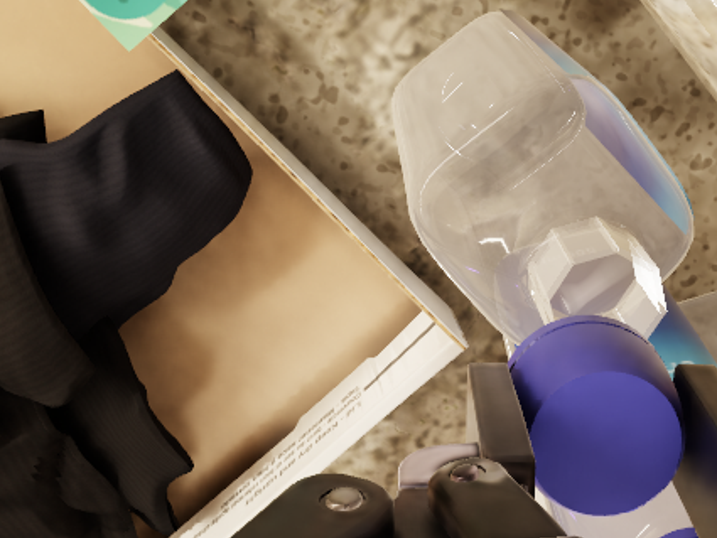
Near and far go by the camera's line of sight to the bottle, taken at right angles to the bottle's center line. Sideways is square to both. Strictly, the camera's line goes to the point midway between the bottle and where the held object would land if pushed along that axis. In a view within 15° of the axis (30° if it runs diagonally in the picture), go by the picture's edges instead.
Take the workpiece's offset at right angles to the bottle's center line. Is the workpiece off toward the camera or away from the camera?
away from the camera

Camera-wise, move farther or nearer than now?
Nearer

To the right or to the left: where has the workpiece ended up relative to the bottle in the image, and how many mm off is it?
To the left, 11.7 mm

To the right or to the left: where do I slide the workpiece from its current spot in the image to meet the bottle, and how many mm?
To the right, 11.7 mm

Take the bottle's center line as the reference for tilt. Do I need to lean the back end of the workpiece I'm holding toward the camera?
No.

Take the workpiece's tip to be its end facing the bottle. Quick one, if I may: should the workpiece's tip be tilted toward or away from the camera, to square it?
Toward
